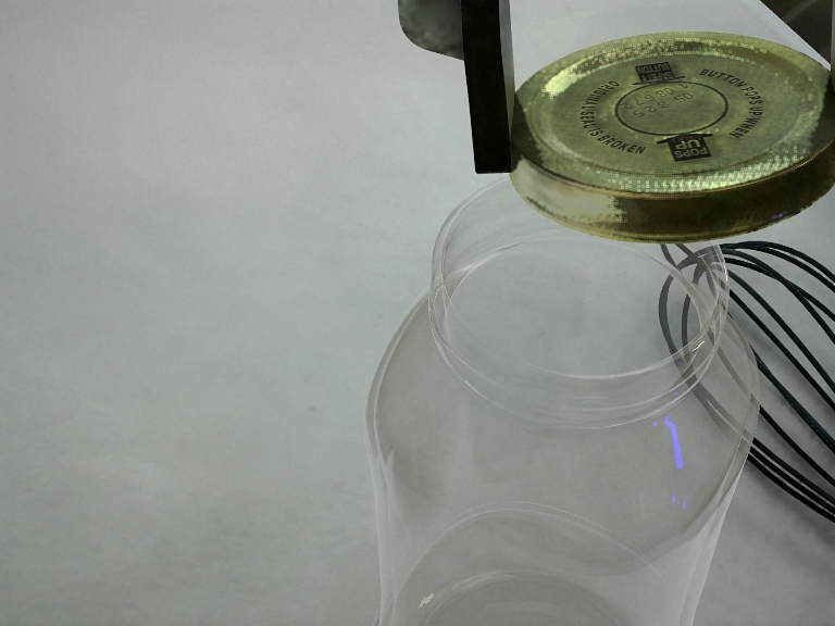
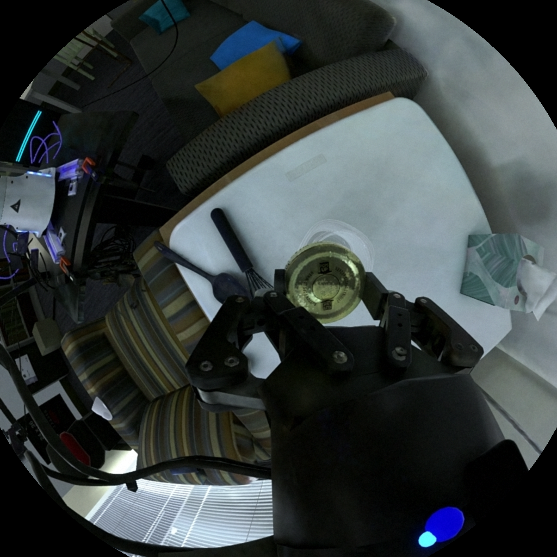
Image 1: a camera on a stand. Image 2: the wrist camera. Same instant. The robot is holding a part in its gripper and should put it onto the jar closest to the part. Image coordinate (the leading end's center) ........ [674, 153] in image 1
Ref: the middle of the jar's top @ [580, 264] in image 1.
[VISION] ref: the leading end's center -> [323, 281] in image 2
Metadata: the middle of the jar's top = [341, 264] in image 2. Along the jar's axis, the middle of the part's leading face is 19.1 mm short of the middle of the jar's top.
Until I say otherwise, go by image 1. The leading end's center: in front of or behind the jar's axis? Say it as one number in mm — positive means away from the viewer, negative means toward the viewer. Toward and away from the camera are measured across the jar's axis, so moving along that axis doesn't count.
15.2
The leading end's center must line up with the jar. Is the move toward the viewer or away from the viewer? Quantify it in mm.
toward, 15.2 mm
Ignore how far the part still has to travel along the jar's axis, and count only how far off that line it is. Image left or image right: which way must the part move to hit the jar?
Image left
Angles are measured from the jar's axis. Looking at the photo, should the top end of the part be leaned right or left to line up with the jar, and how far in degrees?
Right, 10°
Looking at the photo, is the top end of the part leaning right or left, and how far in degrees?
Left, 10°
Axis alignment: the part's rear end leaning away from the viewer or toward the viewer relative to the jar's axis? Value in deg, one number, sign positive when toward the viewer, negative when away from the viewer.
-12
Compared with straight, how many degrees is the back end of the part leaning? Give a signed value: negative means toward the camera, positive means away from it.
+12°
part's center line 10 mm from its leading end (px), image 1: [673, 108]
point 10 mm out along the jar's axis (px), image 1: [584, 229]
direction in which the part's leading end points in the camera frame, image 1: [0.12, 0.81, 0.57]
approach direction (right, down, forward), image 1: [-0.01, 0.66, 0.75]
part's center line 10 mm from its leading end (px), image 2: [325, 287]
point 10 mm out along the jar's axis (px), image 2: [343, 265]
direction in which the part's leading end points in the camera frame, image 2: [-0.01, -0.37, 0.93]
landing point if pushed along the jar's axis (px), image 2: [321, 278]
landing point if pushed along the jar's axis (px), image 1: [662, 221]
